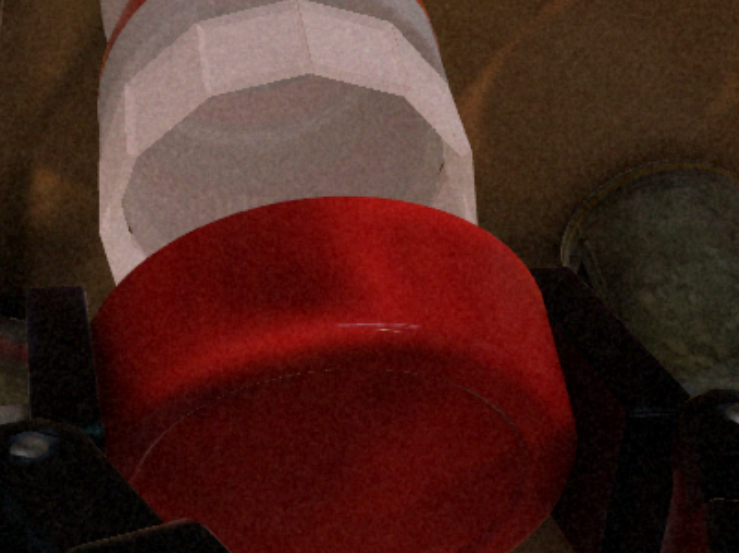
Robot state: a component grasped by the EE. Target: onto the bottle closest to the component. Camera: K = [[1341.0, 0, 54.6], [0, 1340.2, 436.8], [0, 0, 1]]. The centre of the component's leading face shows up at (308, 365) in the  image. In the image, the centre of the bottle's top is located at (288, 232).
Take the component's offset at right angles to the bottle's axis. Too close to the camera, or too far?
Too far.
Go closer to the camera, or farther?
Closer.
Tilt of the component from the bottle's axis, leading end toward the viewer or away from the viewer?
Toward
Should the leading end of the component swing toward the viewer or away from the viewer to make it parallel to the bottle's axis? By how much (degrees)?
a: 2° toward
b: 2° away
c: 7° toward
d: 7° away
d
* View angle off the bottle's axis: 37°
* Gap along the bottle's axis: 21 mm
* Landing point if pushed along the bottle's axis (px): (289, 256)
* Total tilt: 7°
